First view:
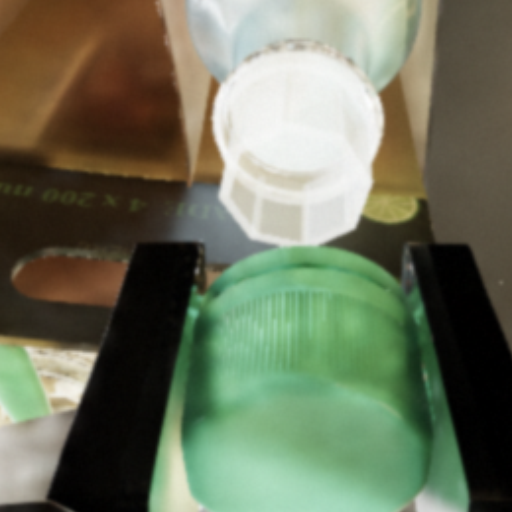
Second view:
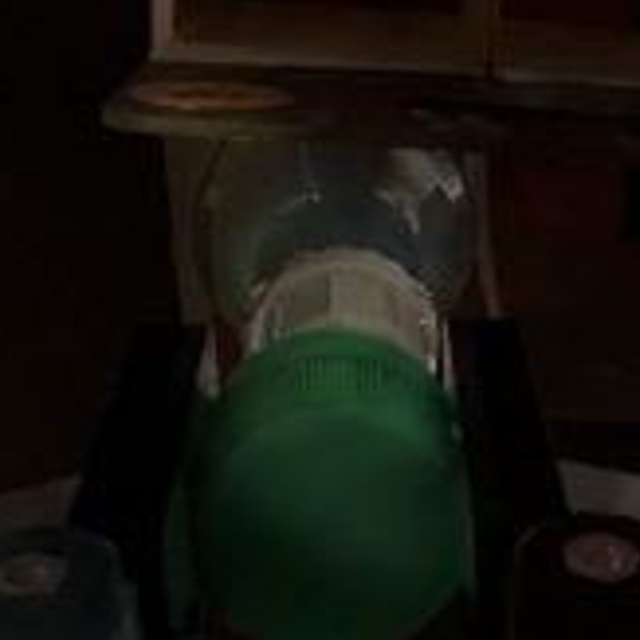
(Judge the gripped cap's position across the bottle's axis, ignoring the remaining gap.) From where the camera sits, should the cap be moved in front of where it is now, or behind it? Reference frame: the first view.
in front
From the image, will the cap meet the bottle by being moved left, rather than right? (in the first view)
Yes
